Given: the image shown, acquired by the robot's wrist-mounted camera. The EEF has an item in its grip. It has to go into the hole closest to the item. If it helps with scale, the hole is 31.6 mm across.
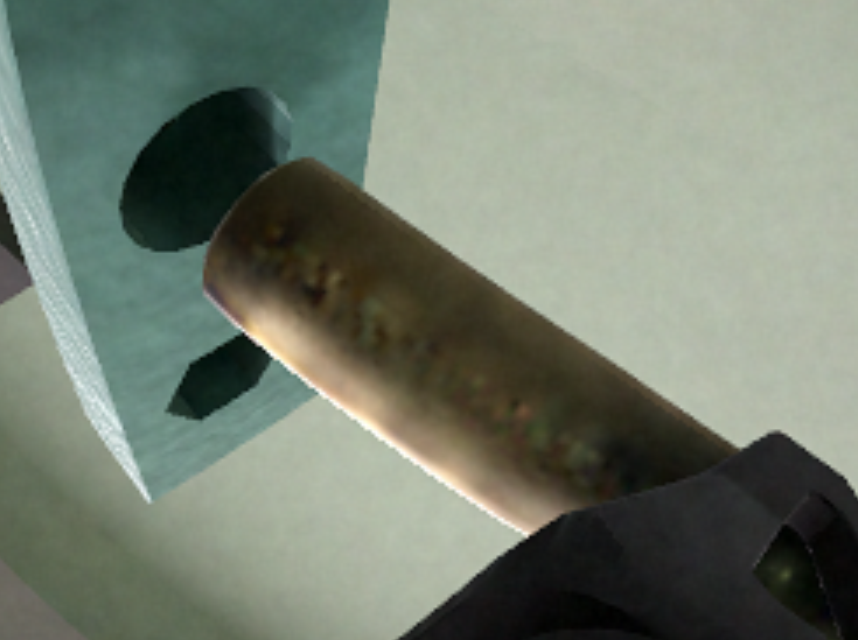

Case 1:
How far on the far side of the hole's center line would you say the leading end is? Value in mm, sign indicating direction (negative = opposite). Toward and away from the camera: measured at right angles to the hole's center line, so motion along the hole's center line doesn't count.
-3
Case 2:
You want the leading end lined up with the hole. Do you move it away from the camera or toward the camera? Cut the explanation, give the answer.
Away
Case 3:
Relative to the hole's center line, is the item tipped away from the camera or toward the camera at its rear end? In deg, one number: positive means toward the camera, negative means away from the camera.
-13
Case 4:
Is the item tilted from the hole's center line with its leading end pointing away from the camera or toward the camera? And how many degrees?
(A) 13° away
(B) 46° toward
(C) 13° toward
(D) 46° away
C
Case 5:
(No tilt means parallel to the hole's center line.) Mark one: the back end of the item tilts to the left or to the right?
right
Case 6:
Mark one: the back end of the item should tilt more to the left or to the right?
left
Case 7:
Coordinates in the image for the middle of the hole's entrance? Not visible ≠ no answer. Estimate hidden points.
[210, 174]
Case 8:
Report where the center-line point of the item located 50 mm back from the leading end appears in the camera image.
[547, 434]
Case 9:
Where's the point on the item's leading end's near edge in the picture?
[234, 196]
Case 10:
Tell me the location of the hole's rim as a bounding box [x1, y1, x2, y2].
[119, 87, 291, 251]
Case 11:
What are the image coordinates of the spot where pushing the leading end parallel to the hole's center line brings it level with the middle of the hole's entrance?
[201, 165]
